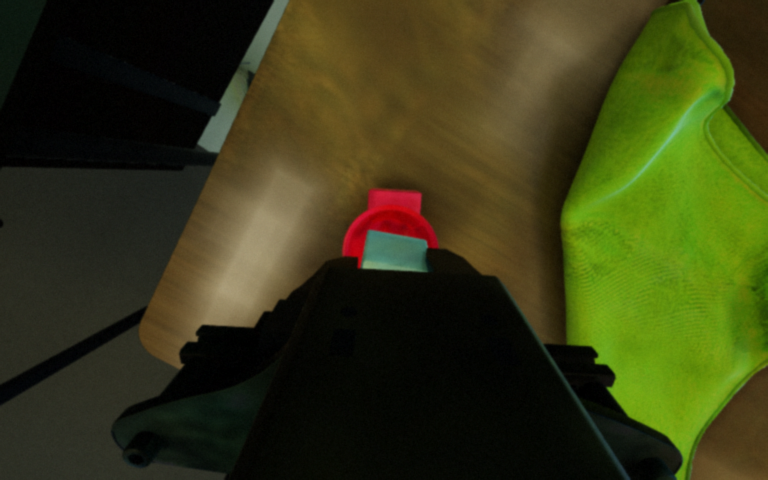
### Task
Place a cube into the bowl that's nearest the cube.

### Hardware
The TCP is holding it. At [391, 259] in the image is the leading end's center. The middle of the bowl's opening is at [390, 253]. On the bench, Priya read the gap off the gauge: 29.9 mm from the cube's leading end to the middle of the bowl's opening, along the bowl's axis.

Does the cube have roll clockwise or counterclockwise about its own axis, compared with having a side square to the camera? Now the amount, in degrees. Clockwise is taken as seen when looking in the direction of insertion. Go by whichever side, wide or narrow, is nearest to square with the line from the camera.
clockwise, 12°

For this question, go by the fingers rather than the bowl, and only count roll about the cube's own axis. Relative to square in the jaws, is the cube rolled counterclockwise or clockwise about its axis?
clockwise

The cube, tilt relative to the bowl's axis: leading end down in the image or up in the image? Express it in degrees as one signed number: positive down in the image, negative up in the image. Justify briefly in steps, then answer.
Leading end at [391, 259]
10 mm back along its center line: [391, 273]
If it were straight, that would be at [391, 266]
The difference has a component of 7.5 px down in the image
At about 2.61 px/mm, that's 7.5 / 2.61 = 2.9 mm
Its rear end leans asin(2.9 / 10) = 17° that way, so its leading end points up in the image
So: -17

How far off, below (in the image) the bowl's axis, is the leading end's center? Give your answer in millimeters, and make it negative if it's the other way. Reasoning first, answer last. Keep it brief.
Leading end at [391, 259], bowl at [390, 253]
Gap along the axis ≈ 29.9 mm
Pushed straight in, it lands at [390, 244]
Its miss has a component of 8.7 px up in the image
Scale that way ≈ 2.0 px/mm
Offset = 8.7 / 2.0 = 4.4 mm
So: -4.4
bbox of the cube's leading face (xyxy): [358, 228, 426, 288]
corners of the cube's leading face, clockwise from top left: [367, 228], [426, 238], [412, 288], [358, 279]
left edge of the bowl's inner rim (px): [347, 252]
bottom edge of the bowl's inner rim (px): [390, 294]
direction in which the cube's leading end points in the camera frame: [0.02, -0.46, 0.89]
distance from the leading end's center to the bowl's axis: 4.3 mm
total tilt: 17°
